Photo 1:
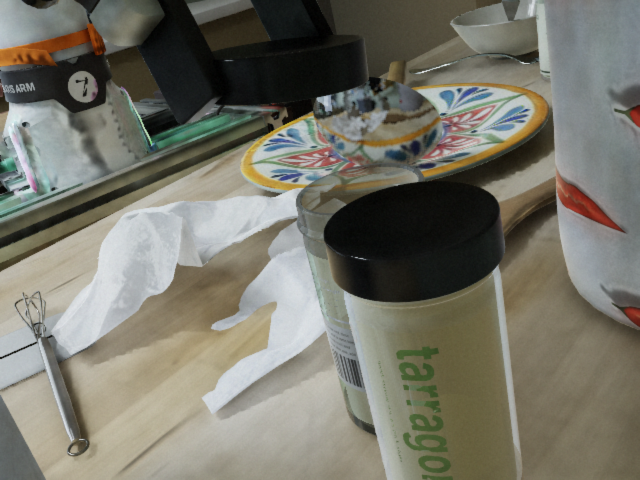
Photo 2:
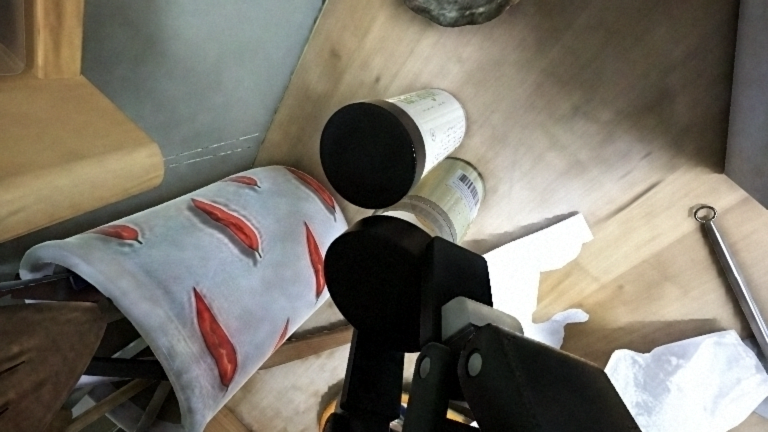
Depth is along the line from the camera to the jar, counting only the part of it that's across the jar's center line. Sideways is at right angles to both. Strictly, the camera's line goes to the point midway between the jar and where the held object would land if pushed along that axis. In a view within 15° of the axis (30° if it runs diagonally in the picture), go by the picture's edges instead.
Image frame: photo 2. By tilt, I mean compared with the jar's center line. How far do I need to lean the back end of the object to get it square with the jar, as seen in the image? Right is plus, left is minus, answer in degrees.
3°
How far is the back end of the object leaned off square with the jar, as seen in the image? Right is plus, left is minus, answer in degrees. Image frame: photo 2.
-3°
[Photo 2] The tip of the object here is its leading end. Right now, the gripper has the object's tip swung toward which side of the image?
Right
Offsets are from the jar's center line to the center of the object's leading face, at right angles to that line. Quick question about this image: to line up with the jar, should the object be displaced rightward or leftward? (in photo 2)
It should be displaced leftward.
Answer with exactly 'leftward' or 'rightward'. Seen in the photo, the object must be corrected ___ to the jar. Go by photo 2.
leftward
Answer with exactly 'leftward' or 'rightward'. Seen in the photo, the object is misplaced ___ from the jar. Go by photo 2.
rightward
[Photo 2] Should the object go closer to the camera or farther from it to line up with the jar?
Farther
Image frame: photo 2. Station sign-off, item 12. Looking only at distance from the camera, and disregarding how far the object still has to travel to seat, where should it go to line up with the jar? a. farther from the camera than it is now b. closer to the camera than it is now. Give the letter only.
a
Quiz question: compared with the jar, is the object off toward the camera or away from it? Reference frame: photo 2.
Toward it
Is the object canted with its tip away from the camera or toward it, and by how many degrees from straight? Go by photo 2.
Tip toward the camera, 6°
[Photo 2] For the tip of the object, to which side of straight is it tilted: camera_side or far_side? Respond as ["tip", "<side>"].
["tip", "camera_side"]
